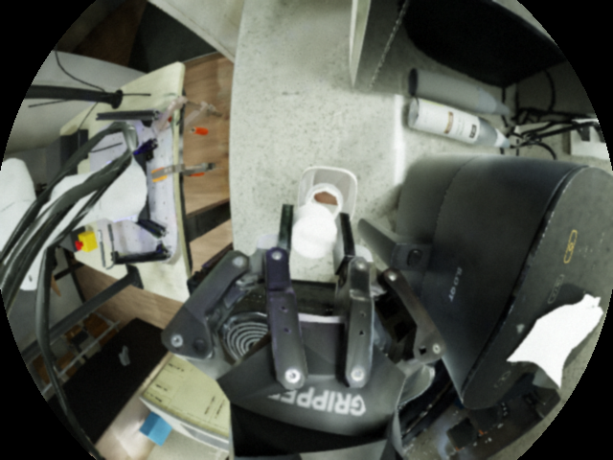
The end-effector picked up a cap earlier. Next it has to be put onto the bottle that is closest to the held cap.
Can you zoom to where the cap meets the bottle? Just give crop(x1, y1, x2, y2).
crop(270, 170, 380, 280)
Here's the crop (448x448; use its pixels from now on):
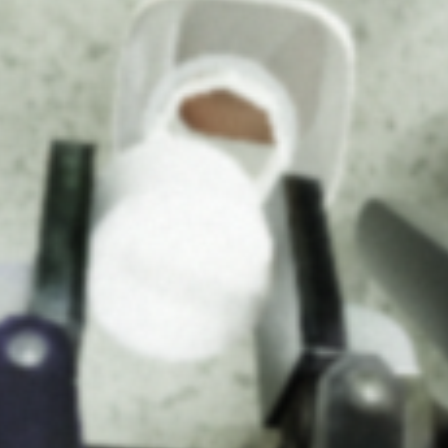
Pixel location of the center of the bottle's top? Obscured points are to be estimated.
(218, 149)
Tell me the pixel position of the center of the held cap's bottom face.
(172, 221)
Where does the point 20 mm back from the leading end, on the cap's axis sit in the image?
(179, 271)
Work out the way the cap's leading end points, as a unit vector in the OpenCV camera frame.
[-0.03, -0.42, 0.91]
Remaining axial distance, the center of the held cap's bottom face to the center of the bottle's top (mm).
Can't tell exactly when looking along the axis: about 5 to 22 mm. A side view would settle it.
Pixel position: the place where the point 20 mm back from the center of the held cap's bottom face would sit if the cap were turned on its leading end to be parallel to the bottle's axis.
(158, 255)
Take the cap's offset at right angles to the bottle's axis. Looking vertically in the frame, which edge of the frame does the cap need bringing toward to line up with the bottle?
The top edge
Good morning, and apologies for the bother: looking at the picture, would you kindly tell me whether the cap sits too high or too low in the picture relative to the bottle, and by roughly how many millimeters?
Too low, by 11.0 mm
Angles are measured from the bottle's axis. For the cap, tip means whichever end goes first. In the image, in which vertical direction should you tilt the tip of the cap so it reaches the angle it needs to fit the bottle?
Down
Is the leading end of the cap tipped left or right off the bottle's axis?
Left
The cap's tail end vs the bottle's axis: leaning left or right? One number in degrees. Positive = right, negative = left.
10
